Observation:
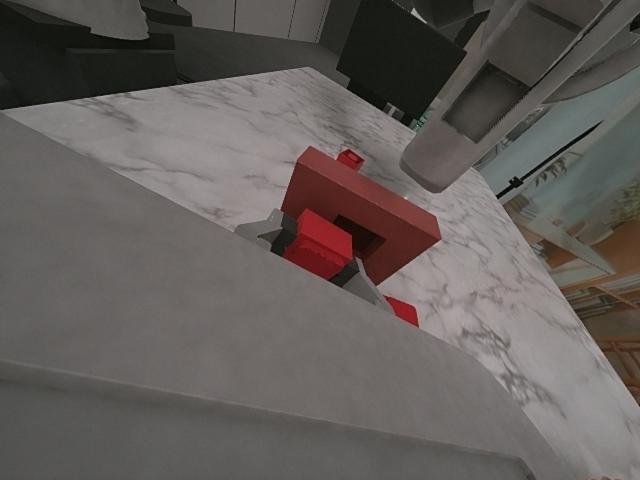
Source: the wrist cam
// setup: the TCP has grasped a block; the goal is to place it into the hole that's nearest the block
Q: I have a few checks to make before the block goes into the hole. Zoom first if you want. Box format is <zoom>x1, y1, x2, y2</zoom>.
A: <zoom>200, 120, 410, 330</zoom>
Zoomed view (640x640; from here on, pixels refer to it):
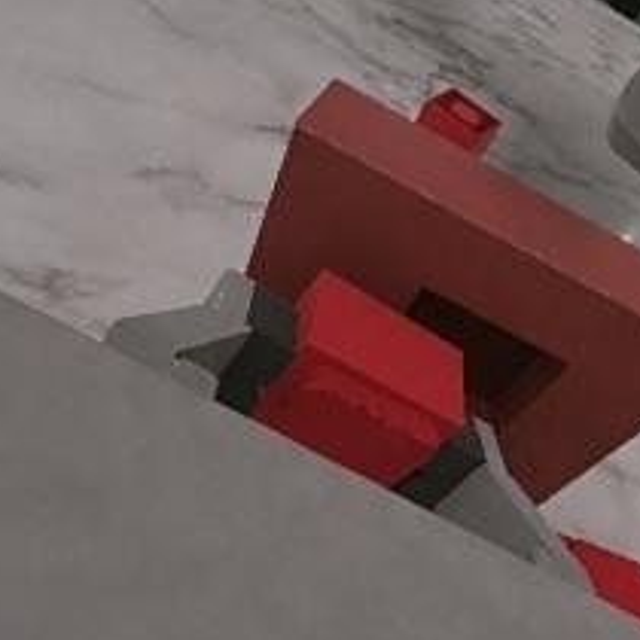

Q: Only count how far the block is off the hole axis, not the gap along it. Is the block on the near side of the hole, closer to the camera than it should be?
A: Yes

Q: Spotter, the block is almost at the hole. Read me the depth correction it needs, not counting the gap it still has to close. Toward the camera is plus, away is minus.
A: -1.4 mm

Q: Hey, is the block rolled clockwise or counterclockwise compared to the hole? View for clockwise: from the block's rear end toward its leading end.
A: clockwise

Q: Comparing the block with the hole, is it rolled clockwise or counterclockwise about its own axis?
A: clockwise

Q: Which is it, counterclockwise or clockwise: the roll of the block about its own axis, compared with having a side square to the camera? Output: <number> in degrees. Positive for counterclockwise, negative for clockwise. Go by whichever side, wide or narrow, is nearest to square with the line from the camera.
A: -27

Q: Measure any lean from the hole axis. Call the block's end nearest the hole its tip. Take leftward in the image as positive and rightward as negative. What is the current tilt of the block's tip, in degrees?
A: 10°
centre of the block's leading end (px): [350, 359]
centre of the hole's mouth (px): [456, 375]
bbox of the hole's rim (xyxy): [357, 285, 571, 448]
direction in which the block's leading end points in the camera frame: [0.09, -0.71, 0.70]
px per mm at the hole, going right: 4.9
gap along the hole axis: 6.4 mm
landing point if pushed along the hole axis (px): [358, 338]
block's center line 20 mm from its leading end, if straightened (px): [318, 433]
